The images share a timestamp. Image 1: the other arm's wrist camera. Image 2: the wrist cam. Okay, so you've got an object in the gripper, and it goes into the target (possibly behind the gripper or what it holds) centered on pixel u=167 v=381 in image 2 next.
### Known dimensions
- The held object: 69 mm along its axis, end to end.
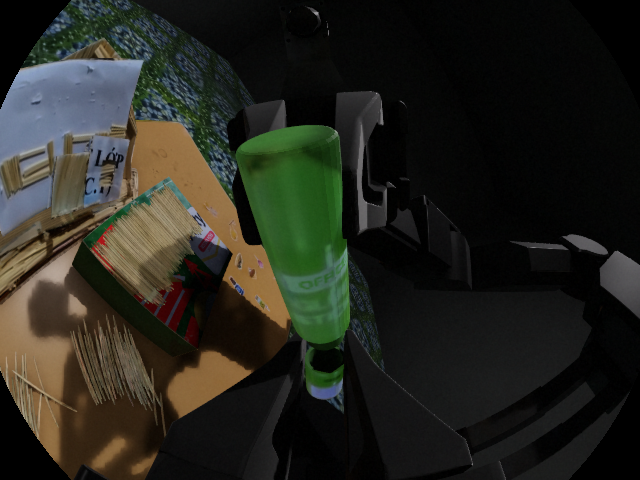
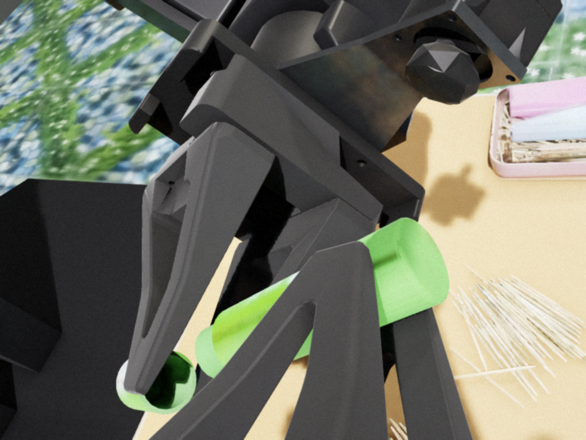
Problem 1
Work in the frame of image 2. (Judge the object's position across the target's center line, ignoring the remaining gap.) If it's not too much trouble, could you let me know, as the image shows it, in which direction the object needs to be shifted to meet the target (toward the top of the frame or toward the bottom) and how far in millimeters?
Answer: Toward the bottom of the frame, 7.8 mm

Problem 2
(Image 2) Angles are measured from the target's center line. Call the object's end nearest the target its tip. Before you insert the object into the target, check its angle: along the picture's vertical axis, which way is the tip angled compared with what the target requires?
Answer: Down

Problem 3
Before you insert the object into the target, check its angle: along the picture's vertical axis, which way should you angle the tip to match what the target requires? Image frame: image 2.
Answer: Up

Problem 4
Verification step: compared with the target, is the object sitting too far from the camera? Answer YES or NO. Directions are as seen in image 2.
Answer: YES

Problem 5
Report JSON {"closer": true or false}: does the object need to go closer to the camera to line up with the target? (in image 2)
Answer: {"closer": true}

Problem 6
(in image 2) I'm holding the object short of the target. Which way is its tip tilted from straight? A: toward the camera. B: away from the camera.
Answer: A
